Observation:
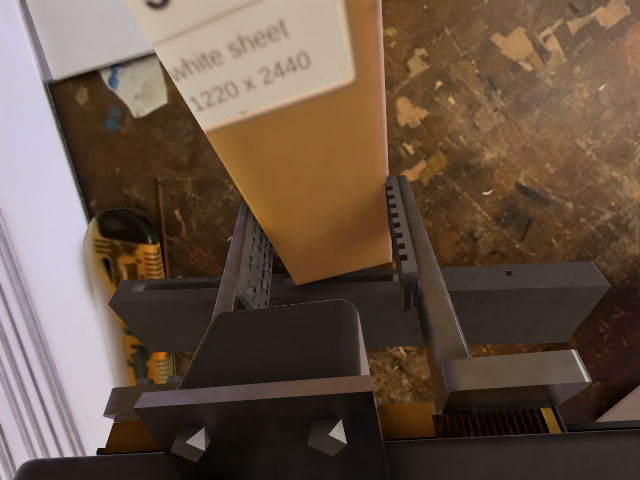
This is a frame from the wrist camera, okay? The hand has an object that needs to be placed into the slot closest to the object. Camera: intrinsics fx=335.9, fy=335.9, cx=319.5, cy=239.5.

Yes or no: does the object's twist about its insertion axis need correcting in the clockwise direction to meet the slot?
Yes

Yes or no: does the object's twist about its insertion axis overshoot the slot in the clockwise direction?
No

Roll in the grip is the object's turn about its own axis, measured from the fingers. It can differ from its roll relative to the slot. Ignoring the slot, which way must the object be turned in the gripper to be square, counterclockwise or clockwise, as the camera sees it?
It must be turned clockwise in the gripper.

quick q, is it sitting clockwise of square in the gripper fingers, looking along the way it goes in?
no

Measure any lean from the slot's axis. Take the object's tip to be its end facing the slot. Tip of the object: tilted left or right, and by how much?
Right by 7°

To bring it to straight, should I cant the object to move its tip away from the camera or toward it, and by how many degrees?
Tip toward the camera, 13°

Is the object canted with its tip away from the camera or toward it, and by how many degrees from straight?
Tip away from the camera, 13°
